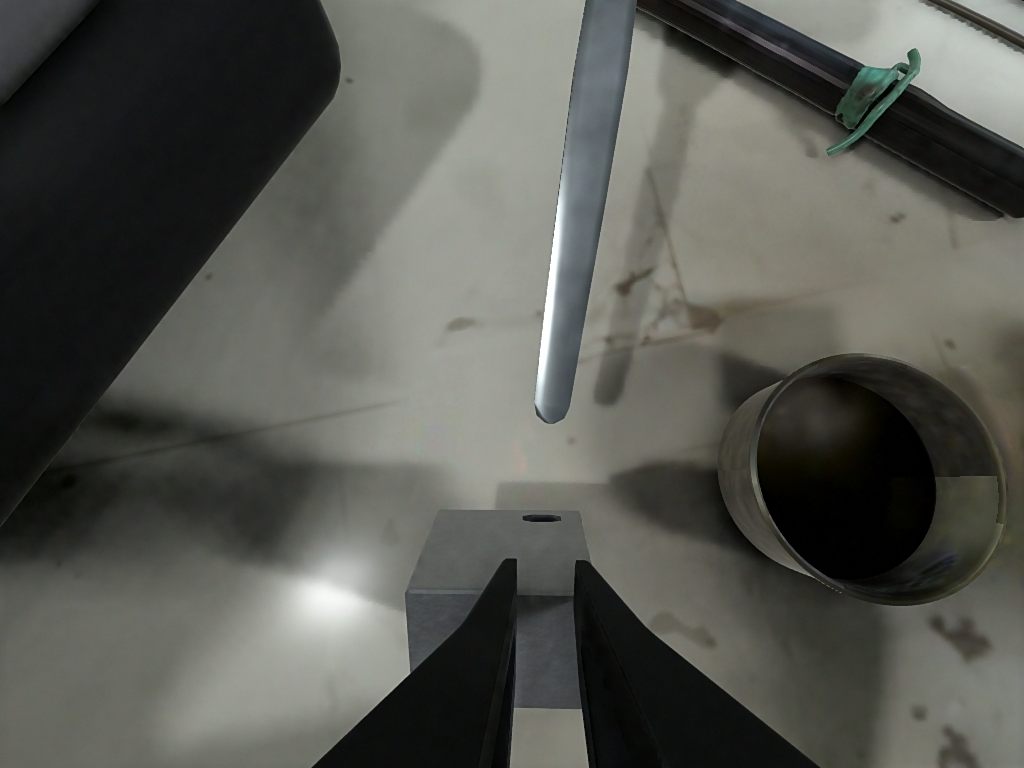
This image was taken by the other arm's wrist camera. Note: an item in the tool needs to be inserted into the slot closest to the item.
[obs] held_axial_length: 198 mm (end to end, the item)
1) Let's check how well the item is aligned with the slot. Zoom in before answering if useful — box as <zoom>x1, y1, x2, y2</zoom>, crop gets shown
<zoom>400, 260, 700, 560</zoom>
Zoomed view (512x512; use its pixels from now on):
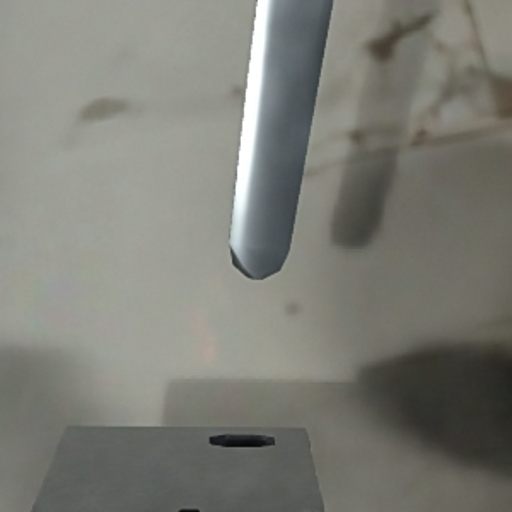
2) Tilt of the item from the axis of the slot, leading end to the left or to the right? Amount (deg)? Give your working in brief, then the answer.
Leading end at x=254, y=277
30 mm back along its center line: x=277, y=115
If it were straight, that would be at x=256, y=115
The difference has a component of 22.0 px to the right
At about 5.62 px/mm, that's 22.0 / 5.62 = 3.9 mm
Its tail end leans asin(3.9 / 30) = 7° that way, so its leading end points to the left
=> Left, 7°
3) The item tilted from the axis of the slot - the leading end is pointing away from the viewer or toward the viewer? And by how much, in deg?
Toward, 6°
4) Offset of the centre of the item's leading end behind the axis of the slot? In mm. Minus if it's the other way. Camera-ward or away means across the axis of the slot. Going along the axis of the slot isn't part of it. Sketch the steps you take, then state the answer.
Leading end at x=254, y=277, slot at x=241, y=440
Gap along the axis ≈ 32.6 mm
Pushed straight in, it lands at x=253, y=437
Its miss has a component of 3.5 px away from the viewer
Scale that way ≈ 2.59 px/mm
Offset = 3.5 / 2.59 = 1.4 mm
=> +1.4
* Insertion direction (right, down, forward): [0.01, 0.98, 0.22]
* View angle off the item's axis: 78°
